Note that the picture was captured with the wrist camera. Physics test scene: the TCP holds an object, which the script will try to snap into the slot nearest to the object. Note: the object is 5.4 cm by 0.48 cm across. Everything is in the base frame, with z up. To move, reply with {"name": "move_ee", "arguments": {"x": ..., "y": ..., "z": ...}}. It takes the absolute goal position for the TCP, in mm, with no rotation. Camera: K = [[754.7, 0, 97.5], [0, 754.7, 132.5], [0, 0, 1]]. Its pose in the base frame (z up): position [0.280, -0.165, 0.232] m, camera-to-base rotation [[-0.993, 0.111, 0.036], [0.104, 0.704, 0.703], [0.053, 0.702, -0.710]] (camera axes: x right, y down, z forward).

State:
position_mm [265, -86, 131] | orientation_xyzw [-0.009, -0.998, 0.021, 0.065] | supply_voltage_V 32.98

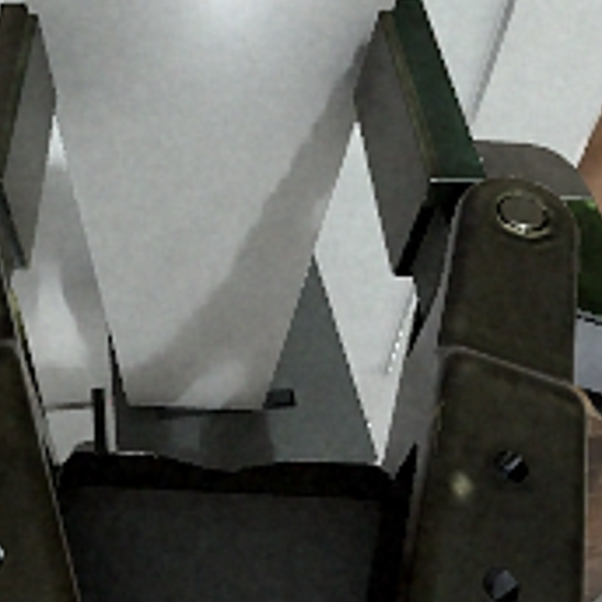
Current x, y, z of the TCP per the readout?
[265, -86, 131]
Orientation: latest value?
[-0.009, -0.998, 0.021, 0.065]
